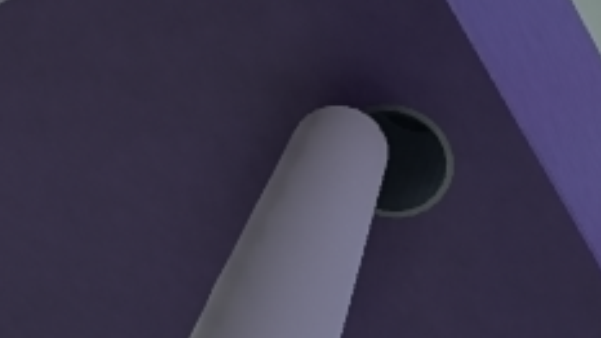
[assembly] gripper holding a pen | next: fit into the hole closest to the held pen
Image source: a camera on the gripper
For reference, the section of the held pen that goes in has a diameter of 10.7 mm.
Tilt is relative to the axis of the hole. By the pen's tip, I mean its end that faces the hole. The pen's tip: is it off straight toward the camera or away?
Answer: Away, by 3.6°.

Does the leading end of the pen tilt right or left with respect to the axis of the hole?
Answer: left

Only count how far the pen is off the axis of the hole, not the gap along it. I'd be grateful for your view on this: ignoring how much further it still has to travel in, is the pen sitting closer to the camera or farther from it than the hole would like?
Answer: closer

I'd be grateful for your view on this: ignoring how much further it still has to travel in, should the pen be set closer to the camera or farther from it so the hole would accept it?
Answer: farther
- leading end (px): [342, 142]
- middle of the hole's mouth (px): [390, 162]
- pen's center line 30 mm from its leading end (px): [286, 287]
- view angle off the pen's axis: 26.4°
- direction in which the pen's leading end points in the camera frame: [0.27, -0.56, 0.79]
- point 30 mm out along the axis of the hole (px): [324, 317]
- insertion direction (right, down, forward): [0.33, -0.58, 0.74]
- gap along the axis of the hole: 2.9 mm
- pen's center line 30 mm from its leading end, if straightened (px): [267, 298]
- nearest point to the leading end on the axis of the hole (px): [384, 175]
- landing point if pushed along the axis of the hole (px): [348, 129]
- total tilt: 4.3°
